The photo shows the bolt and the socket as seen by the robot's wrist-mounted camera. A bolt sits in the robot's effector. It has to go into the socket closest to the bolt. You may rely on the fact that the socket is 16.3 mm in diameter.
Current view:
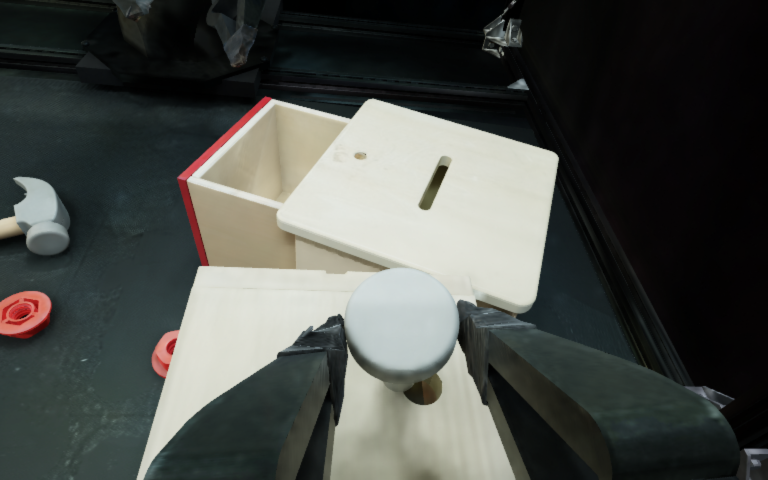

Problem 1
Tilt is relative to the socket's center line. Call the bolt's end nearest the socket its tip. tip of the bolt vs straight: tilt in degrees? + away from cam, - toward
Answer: +12.6°
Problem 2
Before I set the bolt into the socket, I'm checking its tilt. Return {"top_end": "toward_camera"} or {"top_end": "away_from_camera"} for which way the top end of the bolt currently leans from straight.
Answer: {"top_end": "toward_camera"}
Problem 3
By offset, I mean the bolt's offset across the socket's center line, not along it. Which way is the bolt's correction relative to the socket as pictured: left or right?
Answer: Right
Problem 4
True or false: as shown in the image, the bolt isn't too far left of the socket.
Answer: False
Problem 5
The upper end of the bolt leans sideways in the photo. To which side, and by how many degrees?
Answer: Left, 3.2°
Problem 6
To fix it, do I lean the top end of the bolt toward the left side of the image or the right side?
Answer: Right side
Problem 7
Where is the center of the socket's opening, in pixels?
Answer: (421, 384)
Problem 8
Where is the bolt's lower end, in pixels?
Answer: (398, 374)
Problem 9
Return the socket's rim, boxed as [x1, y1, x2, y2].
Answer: [401, 365, 442, 405]
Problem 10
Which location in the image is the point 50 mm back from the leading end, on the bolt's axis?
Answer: (401, 323)
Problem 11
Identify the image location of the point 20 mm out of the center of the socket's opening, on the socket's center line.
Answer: (431, 359)
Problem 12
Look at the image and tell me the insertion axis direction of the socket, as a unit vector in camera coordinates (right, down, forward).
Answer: [-0.11, 0.69, 0.72]
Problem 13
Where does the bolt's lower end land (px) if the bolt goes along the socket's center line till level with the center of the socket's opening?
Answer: (397, 378)
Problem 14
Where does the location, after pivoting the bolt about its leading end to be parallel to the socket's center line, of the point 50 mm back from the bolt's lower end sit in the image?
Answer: (420, 297)
